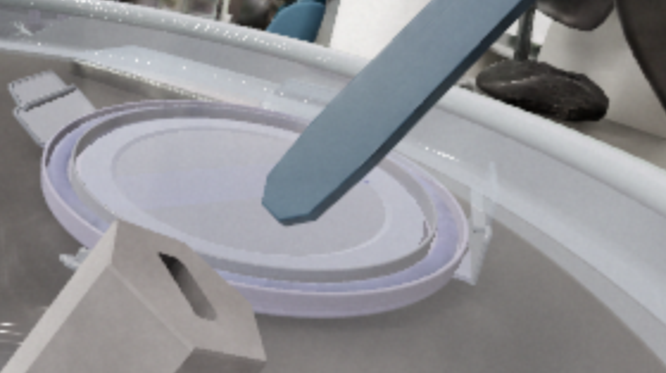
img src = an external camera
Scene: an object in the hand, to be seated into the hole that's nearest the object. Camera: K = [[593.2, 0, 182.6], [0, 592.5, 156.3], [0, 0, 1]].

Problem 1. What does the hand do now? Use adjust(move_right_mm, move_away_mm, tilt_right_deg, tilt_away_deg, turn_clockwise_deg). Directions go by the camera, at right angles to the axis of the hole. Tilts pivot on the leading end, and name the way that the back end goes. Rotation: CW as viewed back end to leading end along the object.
adjust(-2.7, -2.6, -5, -8, 3)
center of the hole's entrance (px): (188, 285)
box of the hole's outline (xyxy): [158, 252, 218, 321]
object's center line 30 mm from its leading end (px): (436, 49)
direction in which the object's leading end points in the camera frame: [-0.69, 0.72, 0.09]
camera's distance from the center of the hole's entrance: 8.2 cm
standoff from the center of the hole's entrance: 14.2 mm
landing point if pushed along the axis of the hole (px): (208, 293)
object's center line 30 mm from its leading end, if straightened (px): (425, 30)
